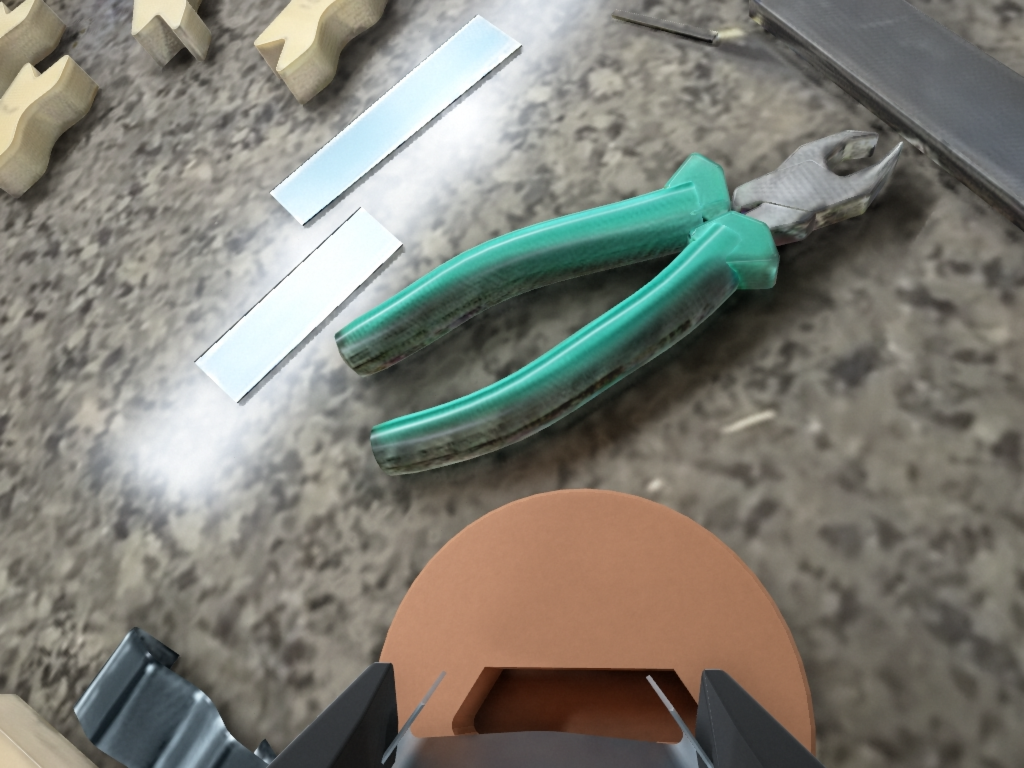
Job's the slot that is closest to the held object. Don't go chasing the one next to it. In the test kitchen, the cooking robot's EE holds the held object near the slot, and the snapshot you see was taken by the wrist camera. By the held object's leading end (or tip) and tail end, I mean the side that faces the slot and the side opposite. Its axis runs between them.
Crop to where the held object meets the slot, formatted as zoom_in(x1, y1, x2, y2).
zoom_in(340, 218, 890, 768)
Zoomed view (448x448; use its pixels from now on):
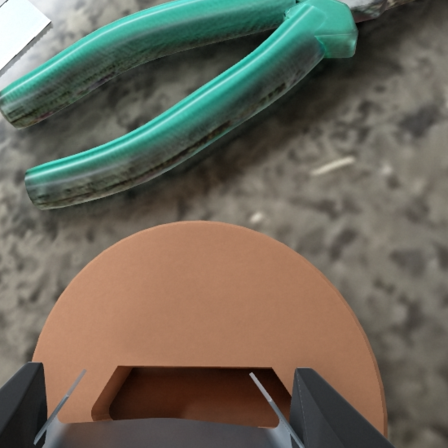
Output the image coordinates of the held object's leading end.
(167, 399)
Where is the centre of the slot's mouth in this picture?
(192, 396)
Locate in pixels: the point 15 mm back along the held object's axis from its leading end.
(167, 420)
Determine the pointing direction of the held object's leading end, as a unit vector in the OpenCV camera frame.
[0.04, 0.20, 0.98]
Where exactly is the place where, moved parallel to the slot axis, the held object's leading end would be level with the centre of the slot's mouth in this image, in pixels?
(180, 398)
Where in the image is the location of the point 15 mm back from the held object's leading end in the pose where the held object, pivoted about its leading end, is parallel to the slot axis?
(150, 401)
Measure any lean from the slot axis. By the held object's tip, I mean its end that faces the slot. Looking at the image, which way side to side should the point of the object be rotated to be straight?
Right
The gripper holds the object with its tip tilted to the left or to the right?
The tip is tilted to the left.
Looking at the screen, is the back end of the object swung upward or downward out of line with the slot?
downward
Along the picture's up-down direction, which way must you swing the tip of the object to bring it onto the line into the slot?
Downward
